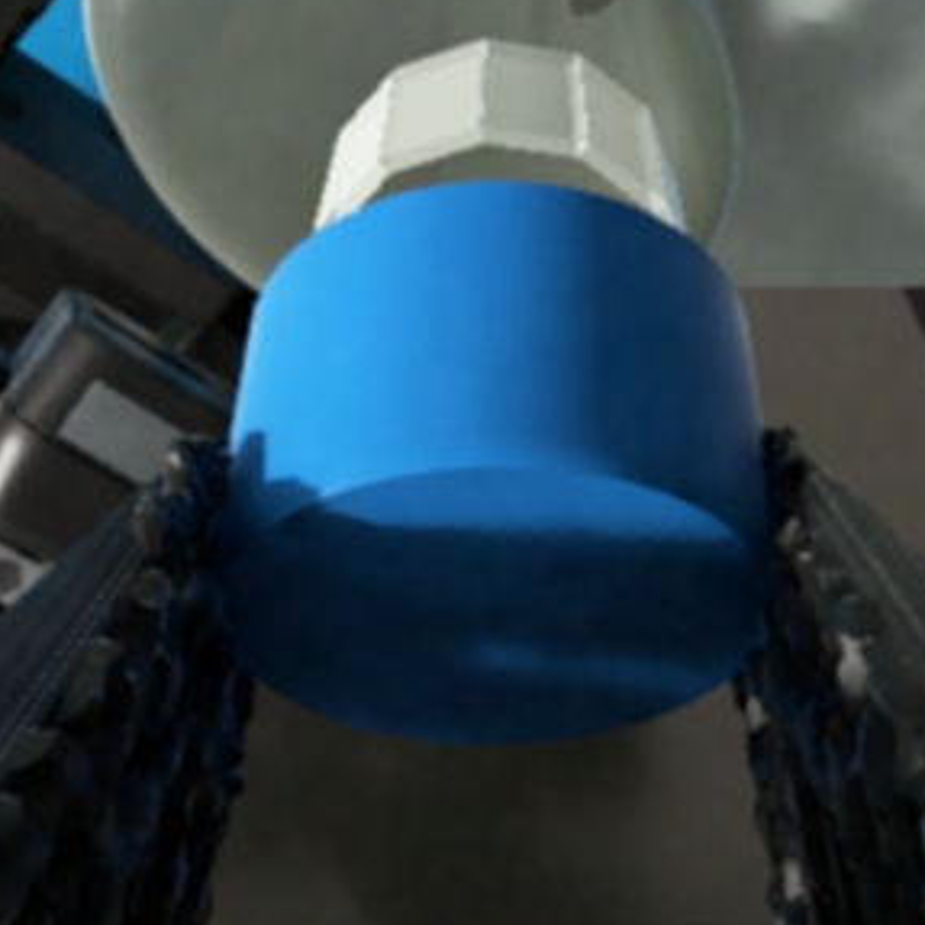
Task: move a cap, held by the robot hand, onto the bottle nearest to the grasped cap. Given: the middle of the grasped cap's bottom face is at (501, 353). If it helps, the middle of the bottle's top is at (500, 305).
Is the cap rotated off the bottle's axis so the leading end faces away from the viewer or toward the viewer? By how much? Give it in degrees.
toward, 17°

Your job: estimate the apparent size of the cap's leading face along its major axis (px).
495 px

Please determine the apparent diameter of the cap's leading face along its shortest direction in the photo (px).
308 px

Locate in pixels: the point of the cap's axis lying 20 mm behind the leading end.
(499, 601)

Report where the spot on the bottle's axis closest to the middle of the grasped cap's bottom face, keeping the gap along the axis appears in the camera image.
(499, 353)

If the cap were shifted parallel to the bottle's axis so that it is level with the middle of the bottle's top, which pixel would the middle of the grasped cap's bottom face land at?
(501, 305)

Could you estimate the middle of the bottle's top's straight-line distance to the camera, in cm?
11.3 cm

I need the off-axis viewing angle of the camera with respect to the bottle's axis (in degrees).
34°

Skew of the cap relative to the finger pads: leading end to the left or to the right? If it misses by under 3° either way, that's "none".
none
